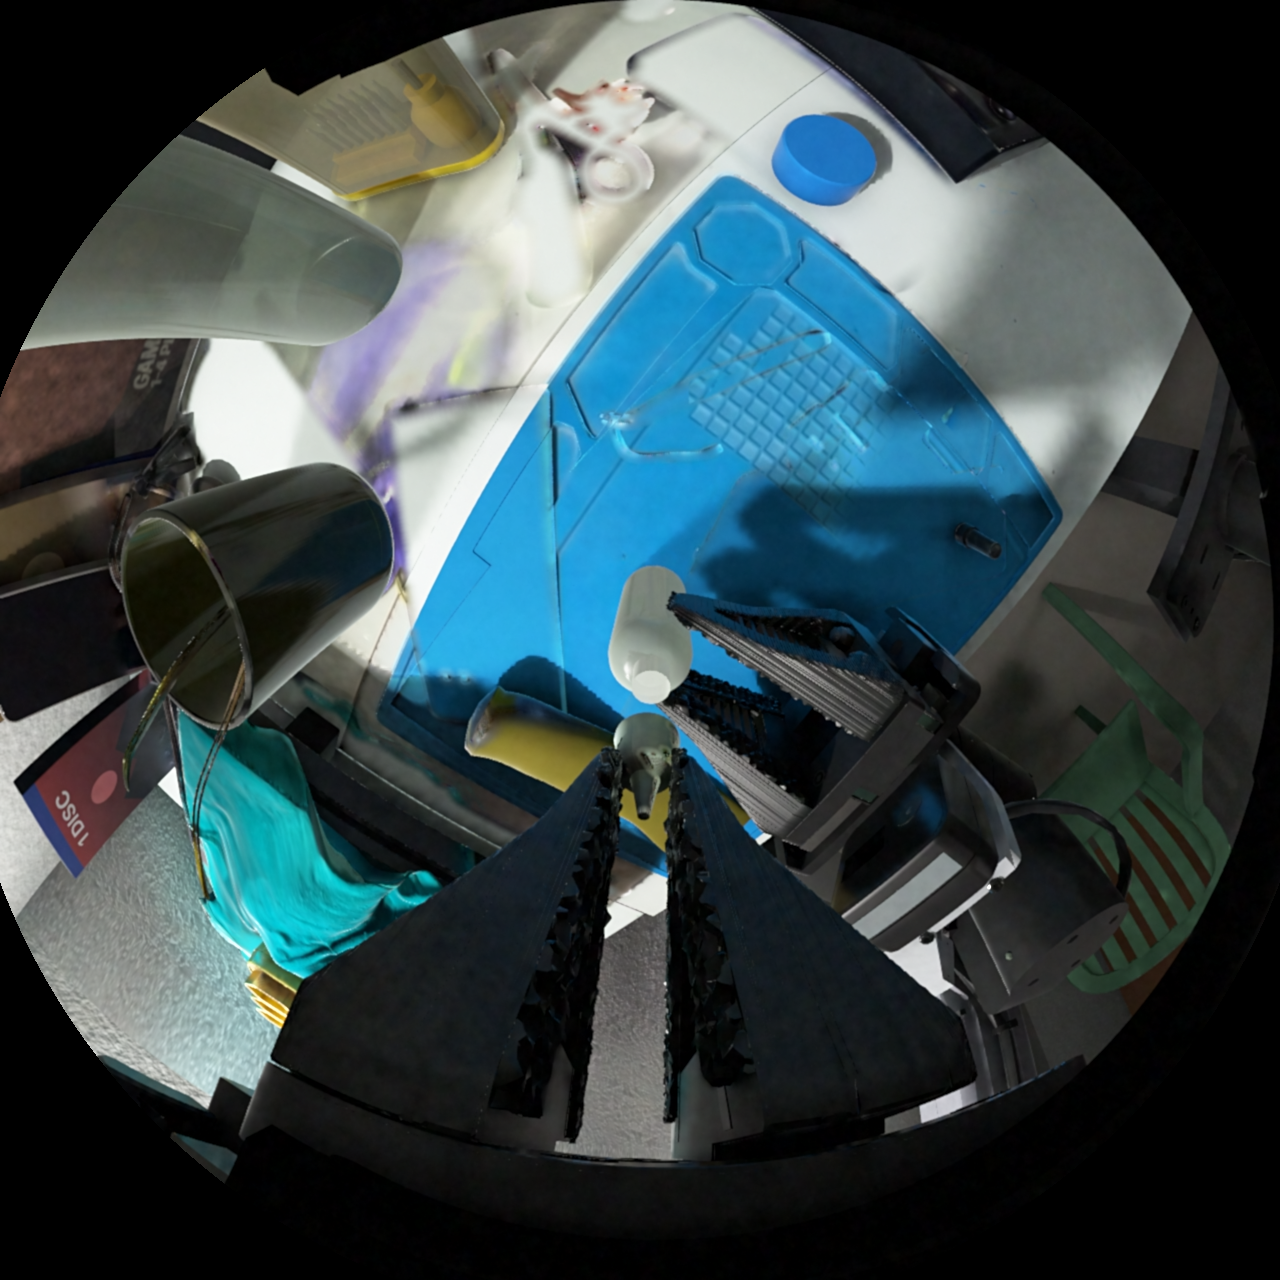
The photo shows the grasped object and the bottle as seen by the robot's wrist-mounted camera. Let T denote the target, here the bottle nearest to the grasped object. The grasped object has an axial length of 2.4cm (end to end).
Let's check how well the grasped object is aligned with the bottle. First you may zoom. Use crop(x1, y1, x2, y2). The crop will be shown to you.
crop(510, 610, 740, 840)
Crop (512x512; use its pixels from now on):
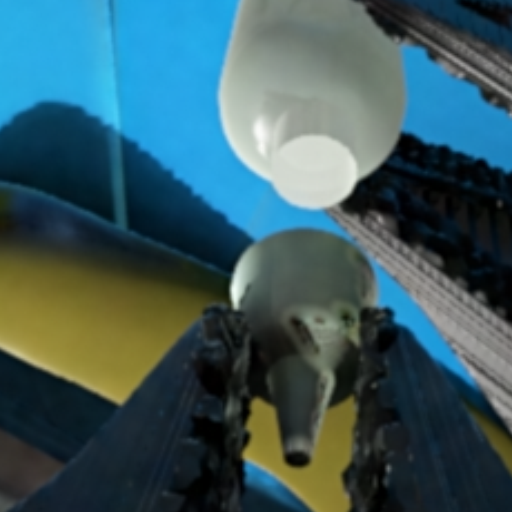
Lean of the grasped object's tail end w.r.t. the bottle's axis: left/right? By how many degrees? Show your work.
Leading end at [306, 285]
20 mm back along its center line: [297, 427]
If it were straight, that would be at [298, 424]
The difference has a component of 0.6 px left
At about 11.52 px/mm, that's 0.6 / 11.52 = 0.1 mm
Its tail end leans asin(0.1 / 20) = 0° that way
=> 0°
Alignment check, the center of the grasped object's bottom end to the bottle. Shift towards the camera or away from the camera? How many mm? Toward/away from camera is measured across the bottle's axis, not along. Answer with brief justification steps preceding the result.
Leading end at [306, 285], bottle at [313, 172]
Gap along the axis ≈ 26.8 mm
Pushed straight on, it lands at [312, 152]
Its miss has a component of 19.8 px towards the camera
Scale that way ≈ 6.88 px/mm
Offset = 19.8 / 6.88 = 2.9 mm
=> Away, 2.9 mm
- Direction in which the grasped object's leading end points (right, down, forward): [0.05, -0.45, 0.89]
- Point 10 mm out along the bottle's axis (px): [311, 217]
